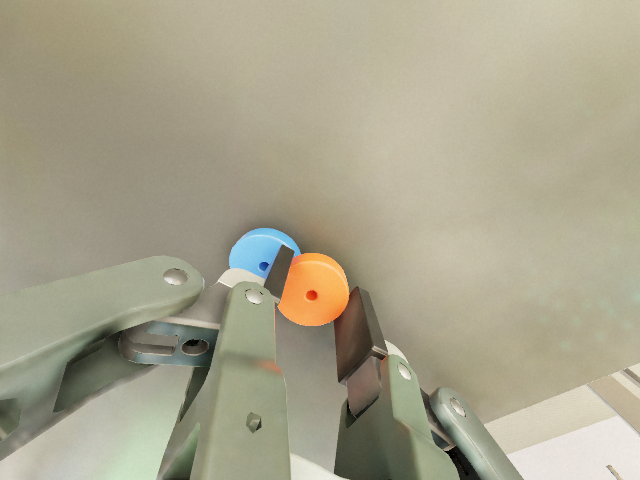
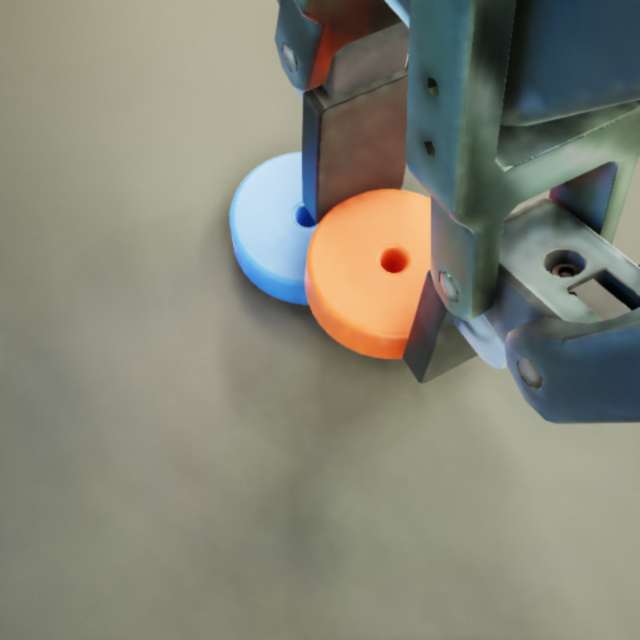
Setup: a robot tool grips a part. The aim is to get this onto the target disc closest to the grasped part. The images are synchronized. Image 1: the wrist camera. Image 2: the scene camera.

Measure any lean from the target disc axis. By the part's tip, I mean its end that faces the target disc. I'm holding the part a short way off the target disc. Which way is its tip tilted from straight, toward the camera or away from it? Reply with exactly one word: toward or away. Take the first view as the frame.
away
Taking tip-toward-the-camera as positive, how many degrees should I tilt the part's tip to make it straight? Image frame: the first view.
3 degrees
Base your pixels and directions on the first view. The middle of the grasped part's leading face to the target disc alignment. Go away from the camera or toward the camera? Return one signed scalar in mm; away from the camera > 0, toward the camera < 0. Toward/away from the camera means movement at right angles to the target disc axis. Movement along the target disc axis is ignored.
-1.4
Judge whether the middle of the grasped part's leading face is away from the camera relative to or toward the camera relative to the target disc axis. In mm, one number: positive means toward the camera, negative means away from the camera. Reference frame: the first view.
-1.4
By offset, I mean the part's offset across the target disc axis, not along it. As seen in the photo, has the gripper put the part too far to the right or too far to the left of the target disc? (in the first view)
It has put it too far to the right.
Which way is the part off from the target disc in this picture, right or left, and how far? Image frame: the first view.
Right, 24.8 mm
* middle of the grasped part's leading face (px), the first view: x=312, y=284
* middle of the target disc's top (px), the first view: x=264, y=267
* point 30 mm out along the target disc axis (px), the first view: x=244, y=308
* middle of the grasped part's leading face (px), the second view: x=386, y=285
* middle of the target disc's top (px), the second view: x=307, y=215
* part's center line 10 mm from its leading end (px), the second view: x=393, y=260
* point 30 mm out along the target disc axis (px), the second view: x=306, y=129
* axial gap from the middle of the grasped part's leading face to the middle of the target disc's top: 2.0 mm
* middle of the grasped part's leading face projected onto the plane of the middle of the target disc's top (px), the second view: x=385, y=289
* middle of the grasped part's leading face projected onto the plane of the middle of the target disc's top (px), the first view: x=312, y=282
